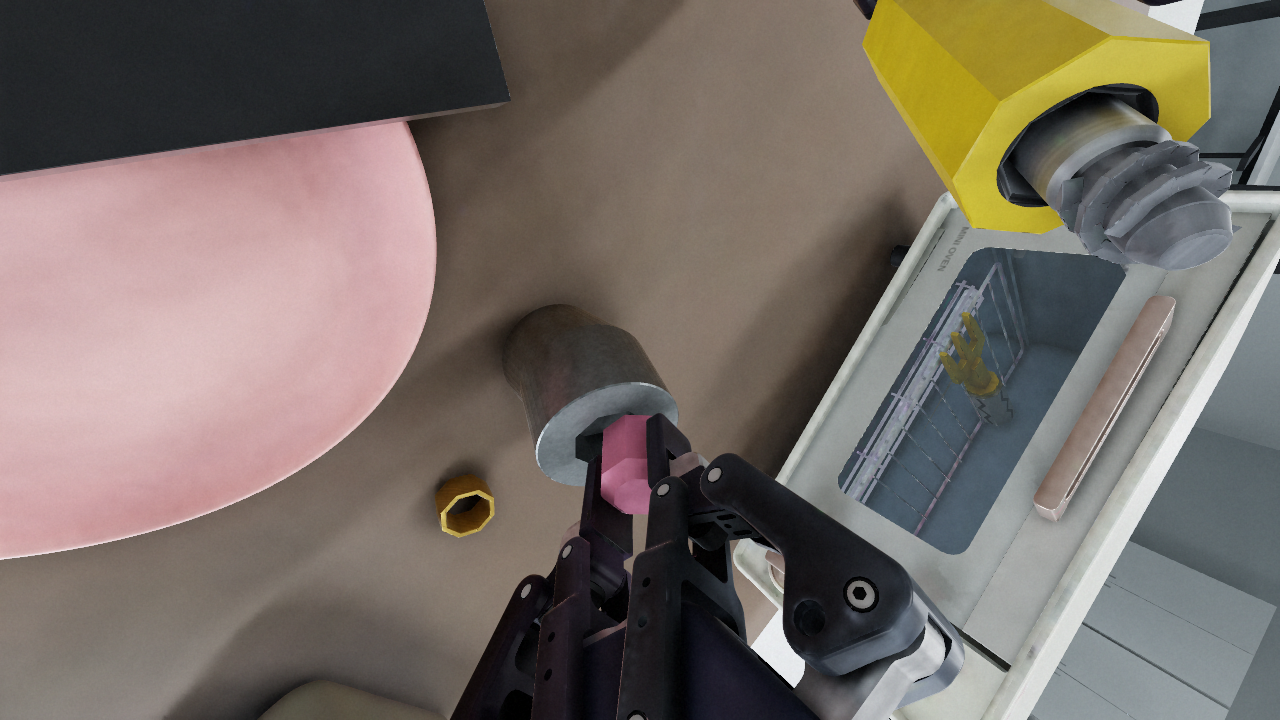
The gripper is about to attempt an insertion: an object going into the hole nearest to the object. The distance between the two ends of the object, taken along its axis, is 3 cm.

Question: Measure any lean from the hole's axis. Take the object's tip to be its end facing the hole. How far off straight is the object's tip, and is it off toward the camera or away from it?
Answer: 15°, away from the camera

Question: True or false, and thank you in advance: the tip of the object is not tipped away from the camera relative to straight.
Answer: False

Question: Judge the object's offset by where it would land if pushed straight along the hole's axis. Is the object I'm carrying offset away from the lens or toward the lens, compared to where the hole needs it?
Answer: It's offset toward the lens.

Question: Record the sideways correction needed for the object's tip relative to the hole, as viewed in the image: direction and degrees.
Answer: Left, 15°

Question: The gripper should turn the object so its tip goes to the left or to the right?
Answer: So the tip goes to the left.

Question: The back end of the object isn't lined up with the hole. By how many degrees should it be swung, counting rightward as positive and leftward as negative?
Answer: +15°

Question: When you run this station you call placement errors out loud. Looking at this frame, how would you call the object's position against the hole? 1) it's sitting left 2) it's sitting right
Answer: 2
